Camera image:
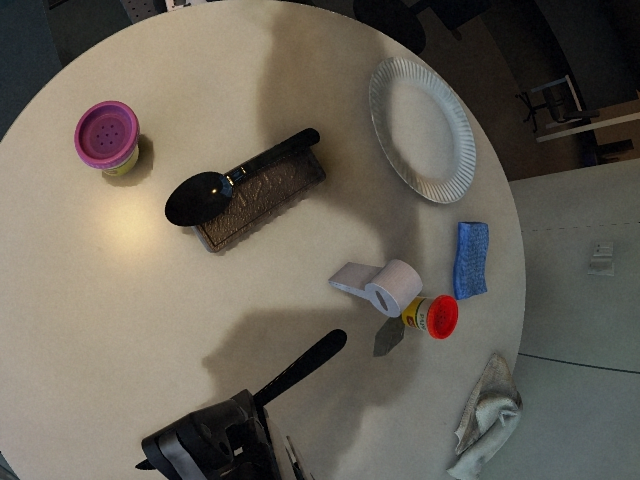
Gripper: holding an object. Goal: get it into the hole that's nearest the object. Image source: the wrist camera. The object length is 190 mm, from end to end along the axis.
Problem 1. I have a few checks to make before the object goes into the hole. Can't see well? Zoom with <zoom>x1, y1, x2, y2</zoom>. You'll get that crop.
<zoom>260, 240, 450, 430</zoom>
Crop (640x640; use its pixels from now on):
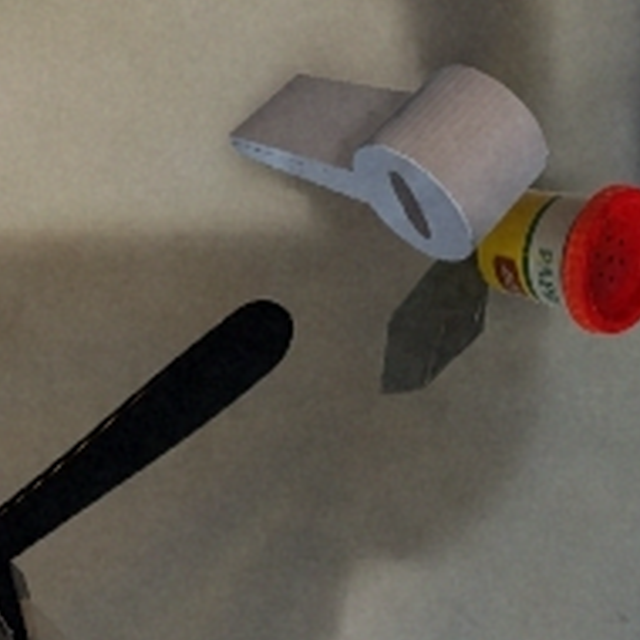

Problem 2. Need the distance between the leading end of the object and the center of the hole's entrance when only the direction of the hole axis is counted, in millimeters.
42.9 mm

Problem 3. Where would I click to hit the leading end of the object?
(288, 313)

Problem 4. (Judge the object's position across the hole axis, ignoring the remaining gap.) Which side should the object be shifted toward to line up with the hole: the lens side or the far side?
the far side

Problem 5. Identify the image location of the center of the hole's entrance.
(410, 205)

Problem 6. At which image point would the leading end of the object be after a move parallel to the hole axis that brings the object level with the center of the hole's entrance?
(414, 186)

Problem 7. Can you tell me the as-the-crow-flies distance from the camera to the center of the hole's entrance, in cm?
23.9 cm

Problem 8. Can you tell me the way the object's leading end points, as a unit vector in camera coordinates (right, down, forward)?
[0.77, -0.52, 0.38]

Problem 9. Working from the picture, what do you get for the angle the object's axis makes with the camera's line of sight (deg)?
75°
